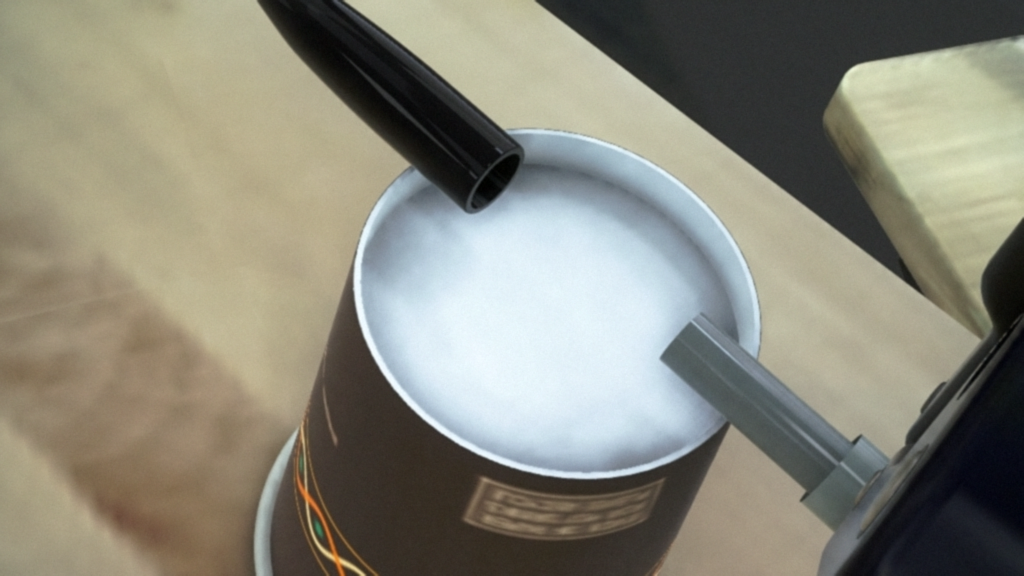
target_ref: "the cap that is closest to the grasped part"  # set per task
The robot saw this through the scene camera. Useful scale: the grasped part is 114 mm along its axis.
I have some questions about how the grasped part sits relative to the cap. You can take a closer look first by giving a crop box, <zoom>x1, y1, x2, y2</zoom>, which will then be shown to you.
<zoom>400, 10, 900, 510</zoom>
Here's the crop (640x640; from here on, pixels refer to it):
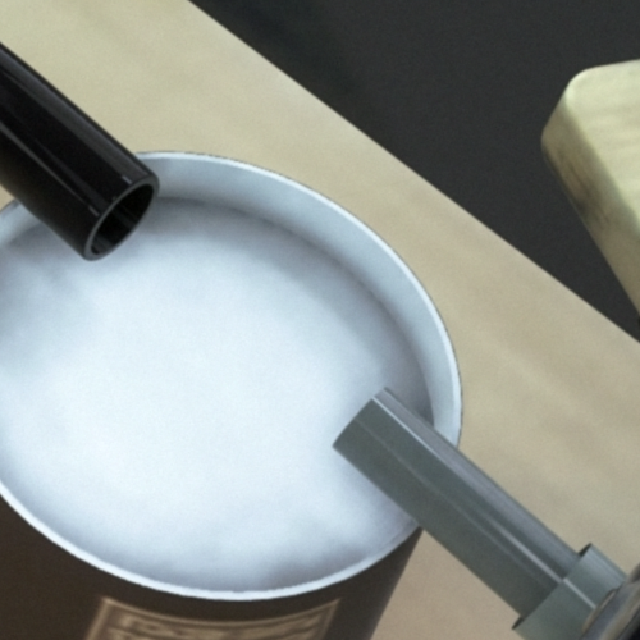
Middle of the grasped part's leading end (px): (359, 417)
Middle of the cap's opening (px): (122, 219)
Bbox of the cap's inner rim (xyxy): [90, 183, 153, 254]
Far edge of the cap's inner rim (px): (133, 228)
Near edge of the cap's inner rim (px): (111, 209)
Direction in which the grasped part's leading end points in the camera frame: [-0.72, -0.66, 0.22]
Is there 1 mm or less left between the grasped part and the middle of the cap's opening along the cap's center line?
No
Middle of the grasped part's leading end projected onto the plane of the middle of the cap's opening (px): (126, 215)
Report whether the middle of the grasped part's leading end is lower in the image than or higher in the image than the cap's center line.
Higher
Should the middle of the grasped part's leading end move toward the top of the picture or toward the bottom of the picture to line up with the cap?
Down
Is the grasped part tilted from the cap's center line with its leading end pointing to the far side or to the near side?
Near side
